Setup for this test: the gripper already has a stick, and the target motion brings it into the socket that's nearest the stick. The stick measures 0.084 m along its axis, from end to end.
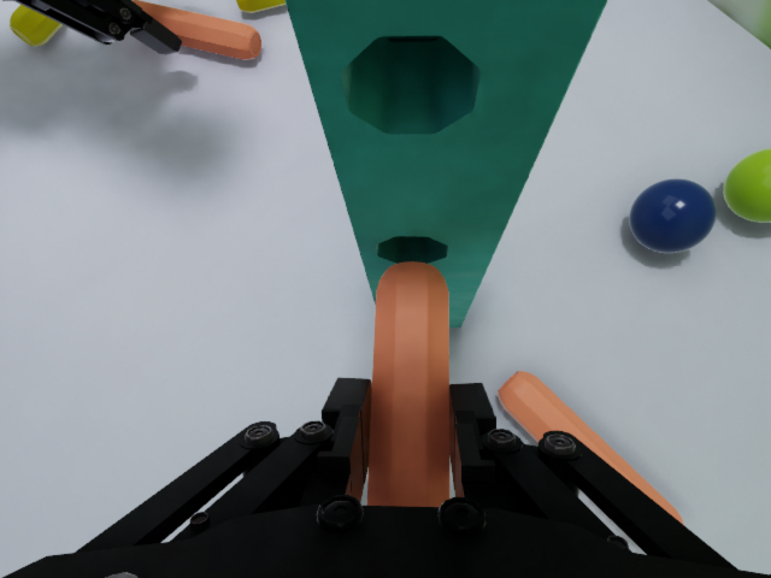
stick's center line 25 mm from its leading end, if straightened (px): [410, 362]
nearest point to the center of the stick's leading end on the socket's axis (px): [411, 273]
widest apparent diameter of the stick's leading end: 56 px
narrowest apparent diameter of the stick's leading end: 19 px
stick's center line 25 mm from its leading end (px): [411, 362]
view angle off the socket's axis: 67°
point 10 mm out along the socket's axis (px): [410, 285]
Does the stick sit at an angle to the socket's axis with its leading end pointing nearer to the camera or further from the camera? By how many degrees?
0°
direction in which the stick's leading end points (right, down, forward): [0.04, -0.95, 0.30]
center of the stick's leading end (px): [412, 270]
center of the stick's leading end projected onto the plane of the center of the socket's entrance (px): [413, 247]
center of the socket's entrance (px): [411, 251]
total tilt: 0°
